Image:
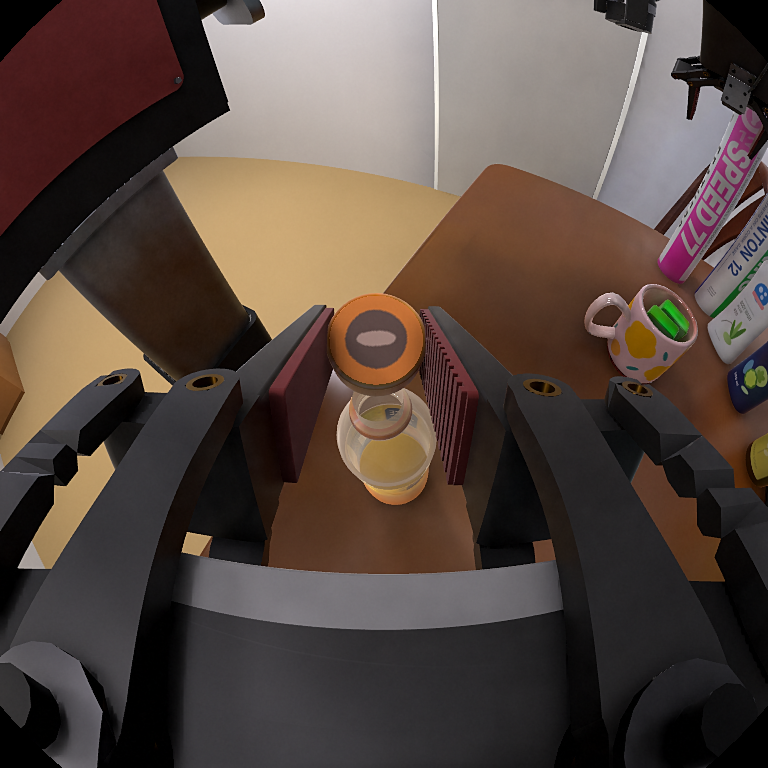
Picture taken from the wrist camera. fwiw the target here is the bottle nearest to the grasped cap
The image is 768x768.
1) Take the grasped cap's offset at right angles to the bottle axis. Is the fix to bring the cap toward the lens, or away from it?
Away from the lens, 8.0 mm.
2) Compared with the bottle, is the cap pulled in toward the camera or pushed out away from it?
Pulled in
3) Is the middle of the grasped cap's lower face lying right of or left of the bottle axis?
Right
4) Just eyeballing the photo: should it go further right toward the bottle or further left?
It should go further left.
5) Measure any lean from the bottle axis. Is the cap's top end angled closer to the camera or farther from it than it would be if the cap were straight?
It's angled closer to the camera.
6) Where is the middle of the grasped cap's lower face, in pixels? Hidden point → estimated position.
(376,350)
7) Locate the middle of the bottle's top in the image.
(379,405)
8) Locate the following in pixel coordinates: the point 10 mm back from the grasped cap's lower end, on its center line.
(376,341)
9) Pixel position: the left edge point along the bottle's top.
(349,412)
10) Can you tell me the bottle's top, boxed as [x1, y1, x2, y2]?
[349, 378, 410, 435]
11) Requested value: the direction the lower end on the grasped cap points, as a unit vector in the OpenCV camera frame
[-0.02, 0.17, 0.98]
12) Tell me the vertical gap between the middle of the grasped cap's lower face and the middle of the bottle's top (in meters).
0.0678 m
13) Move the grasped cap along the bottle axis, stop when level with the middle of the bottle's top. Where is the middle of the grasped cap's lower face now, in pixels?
(388,418)
